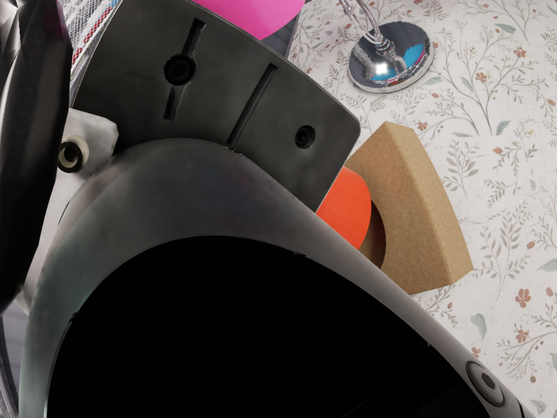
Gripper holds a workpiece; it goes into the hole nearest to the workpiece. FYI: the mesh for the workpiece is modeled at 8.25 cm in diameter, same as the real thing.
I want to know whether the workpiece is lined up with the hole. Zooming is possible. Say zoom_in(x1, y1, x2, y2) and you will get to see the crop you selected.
zoom_in(230, 90, 460, 320)
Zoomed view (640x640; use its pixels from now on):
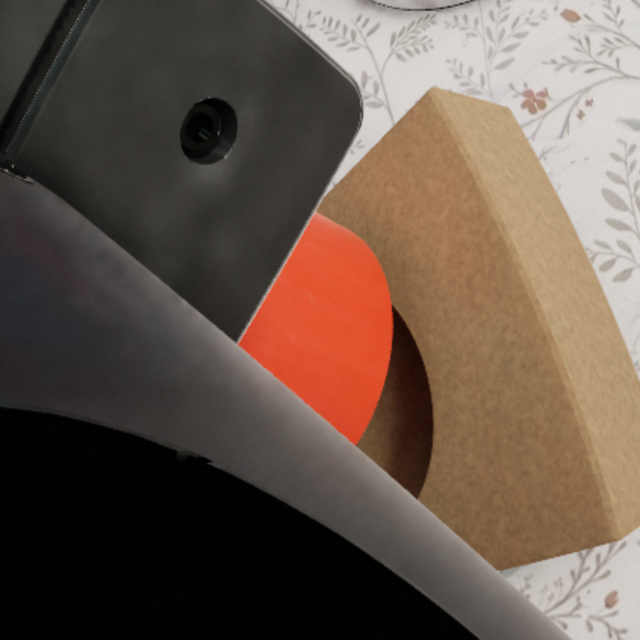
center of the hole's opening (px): (328, 410)
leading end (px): (272, 363)
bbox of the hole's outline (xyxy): [251, 270, 432, 544]
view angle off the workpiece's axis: 51°
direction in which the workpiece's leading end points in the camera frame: [0.83, 0.31, 0.46]
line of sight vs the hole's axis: 50°
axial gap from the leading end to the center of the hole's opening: 26.6 mm
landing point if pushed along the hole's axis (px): (345, 355)
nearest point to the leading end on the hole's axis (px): (257, 422)
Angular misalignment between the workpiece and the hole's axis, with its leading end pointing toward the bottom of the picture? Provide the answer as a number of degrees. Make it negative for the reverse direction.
21
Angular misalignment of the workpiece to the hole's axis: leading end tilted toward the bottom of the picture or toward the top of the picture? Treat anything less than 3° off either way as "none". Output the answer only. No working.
down
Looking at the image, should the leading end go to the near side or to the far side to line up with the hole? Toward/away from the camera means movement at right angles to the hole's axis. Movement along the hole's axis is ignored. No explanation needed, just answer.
far side
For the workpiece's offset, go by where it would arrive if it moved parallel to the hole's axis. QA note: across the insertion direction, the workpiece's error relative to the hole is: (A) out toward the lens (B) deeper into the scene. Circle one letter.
A
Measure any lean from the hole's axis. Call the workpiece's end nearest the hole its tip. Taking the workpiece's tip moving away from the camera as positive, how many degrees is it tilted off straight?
8°
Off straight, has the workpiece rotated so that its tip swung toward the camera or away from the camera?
Away from the camera
